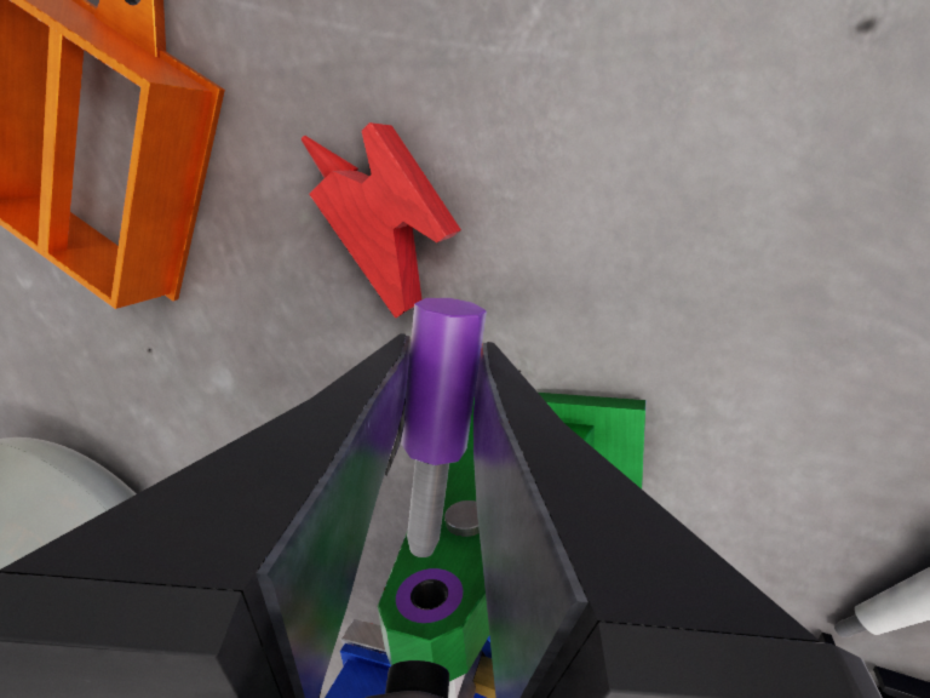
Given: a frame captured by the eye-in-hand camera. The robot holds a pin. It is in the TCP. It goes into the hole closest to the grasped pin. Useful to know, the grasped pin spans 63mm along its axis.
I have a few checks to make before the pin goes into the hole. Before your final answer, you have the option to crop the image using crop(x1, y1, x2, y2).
crop(300, 400, 530, 630)
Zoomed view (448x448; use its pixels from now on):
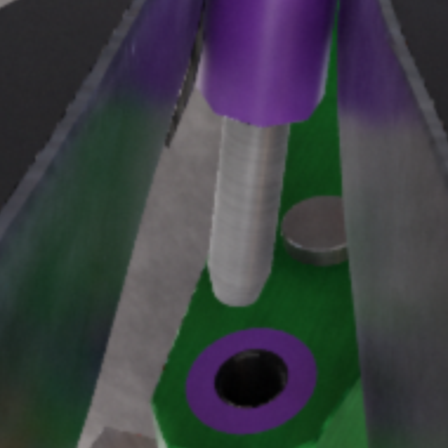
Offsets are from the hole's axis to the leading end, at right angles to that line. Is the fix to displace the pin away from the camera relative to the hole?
Yes
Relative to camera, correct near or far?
Far
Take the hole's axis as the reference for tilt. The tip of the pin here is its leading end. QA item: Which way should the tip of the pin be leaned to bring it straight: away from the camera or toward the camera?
The tip should be leaned 3° toward the camera.
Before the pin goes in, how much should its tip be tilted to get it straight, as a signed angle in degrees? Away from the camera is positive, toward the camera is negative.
-3°
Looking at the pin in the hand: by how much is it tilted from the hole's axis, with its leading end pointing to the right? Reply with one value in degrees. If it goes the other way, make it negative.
-12
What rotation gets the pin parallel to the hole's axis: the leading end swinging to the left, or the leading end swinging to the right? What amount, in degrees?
Right, 12°
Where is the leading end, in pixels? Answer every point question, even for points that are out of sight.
[236, 291]
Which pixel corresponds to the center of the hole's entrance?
[251, 378]
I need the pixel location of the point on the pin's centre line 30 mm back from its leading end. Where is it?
[261, 86]
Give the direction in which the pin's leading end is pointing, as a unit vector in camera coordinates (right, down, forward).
[-0.13, 0.94, 0.32]
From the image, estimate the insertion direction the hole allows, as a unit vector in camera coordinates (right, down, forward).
[0.09, 0.94, 0.32]
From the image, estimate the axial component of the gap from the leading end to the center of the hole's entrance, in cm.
1.70 cm
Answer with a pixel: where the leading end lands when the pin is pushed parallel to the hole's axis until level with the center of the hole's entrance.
[252, 395]
